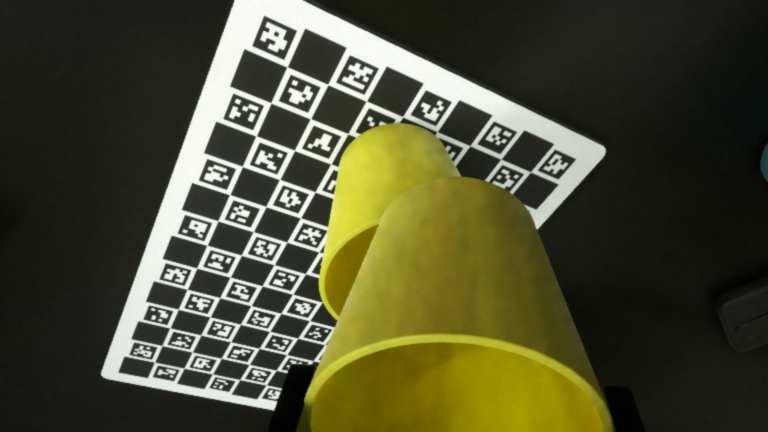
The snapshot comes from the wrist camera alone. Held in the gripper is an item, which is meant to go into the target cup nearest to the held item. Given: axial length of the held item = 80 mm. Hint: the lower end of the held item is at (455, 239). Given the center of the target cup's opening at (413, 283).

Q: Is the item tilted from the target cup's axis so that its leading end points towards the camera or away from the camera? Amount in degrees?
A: Away, 6 deg
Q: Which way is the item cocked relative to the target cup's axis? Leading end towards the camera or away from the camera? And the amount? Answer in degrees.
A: Away, 6 deg
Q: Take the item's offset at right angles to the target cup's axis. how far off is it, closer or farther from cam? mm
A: closer, 26.4 mm
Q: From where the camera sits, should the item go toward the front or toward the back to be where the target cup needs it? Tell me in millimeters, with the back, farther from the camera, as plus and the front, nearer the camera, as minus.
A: +26.4 mm
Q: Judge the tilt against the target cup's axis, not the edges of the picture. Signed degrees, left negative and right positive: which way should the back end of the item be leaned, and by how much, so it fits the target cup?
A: +11°
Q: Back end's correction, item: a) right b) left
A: a
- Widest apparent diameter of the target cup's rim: 177 px
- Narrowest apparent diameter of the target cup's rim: 119 px
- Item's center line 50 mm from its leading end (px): (453, 345)
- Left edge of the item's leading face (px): (380, 246)
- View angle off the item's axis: 39 deg
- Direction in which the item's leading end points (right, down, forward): [0.12, -0.60, 0.79]
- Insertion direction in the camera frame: [-0.09, -0.65, 0.75]
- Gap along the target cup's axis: 7.0 mm
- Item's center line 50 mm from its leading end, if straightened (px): (486, 352)
